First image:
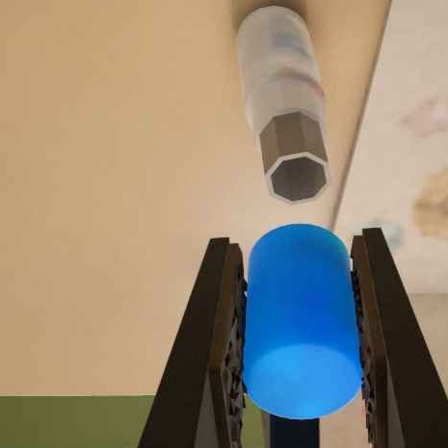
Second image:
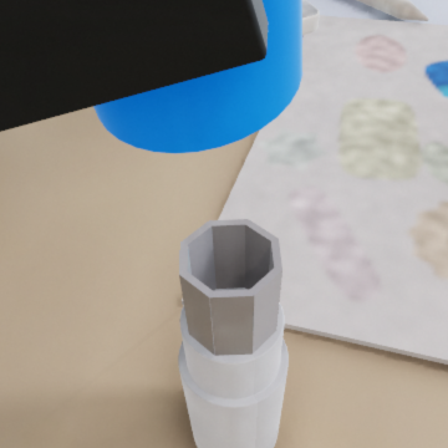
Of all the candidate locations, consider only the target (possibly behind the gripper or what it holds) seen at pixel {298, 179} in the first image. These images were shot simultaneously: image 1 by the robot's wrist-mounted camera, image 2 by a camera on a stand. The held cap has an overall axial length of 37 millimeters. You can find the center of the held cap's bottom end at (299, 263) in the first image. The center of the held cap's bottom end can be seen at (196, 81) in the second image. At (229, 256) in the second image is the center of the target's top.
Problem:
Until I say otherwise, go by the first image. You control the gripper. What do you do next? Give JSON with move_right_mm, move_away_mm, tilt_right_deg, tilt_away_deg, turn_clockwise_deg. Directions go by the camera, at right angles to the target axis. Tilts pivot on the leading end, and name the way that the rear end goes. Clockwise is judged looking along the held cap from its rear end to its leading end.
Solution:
{"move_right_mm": 3.5, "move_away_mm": 3.1, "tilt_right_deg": 4, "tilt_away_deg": 6, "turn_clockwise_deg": 0}

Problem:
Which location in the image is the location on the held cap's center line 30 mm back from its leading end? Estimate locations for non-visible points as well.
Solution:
(302, 356)

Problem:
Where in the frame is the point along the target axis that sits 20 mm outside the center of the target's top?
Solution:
(307, 228)

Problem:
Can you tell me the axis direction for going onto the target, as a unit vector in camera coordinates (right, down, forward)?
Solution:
[-0.14, -0.67, 0.73]

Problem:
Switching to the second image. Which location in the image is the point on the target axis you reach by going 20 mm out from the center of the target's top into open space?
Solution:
(226, 164)

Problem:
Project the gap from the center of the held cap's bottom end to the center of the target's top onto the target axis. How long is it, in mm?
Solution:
34.9 mm

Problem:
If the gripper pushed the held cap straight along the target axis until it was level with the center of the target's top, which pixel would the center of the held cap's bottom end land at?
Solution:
(211, 271)

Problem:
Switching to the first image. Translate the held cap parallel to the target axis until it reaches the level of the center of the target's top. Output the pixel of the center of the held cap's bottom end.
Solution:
(284, 172)
